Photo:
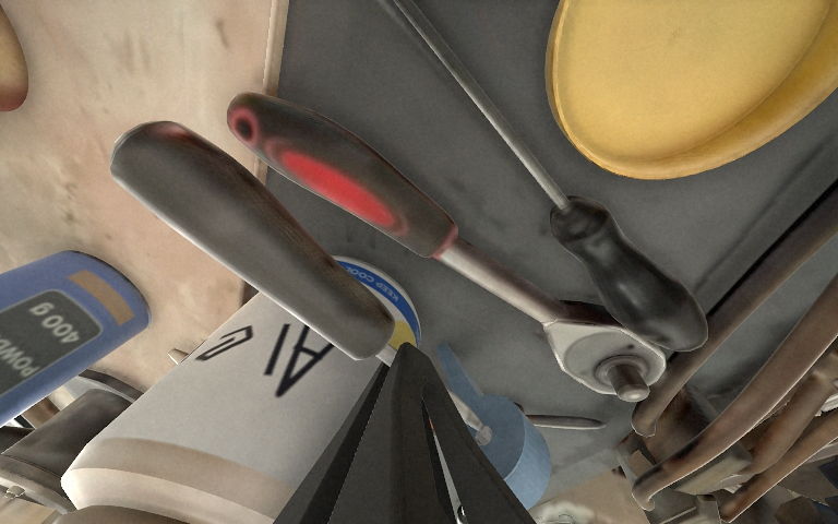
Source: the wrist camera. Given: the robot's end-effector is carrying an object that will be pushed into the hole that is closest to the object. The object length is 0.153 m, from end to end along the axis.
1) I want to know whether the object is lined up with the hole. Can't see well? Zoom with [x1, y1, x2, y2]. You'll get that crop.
[420, 370, 530, 480]
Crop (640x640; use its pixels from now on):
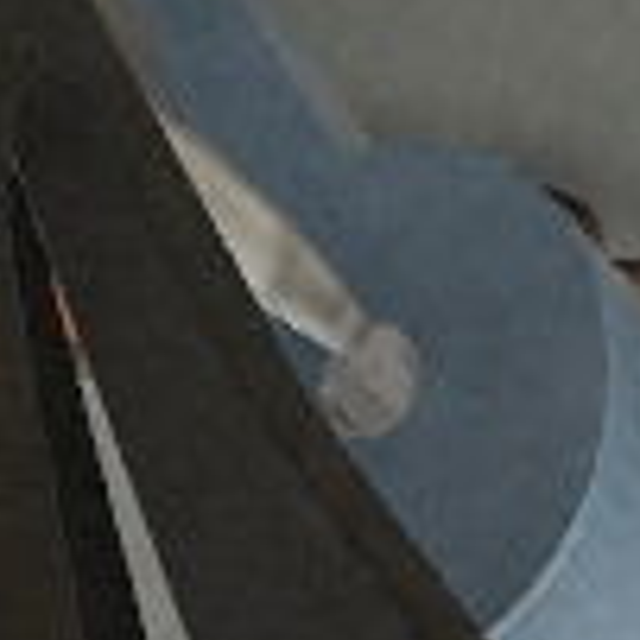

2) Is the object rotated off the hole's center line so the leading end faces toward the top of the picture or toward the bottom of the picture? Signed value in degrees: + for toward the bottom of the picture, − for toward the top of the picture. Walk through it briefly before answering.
Leading end at [355, 333]
10 mm back along its center line: [276, 266]
If it were straight, that would be at [281, 259]
The difference has a component of 8.3 px toward the bottom of the picture
At about 14.21 px/mm, that's 8.3 / 14.21 = 0.6 mm
Its rear end leans asin(0.6 / 10) = 3° that way, so its leading end points toward the top of the picture
=> -3
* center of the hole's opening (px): [368, 378]
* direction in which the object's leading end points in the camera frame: [0.65, 0.69, 0.32]
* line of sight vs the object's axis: 42°
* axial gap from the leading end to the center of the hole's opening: 3.6 mm
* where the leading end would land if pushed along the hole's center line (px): [381, 359]
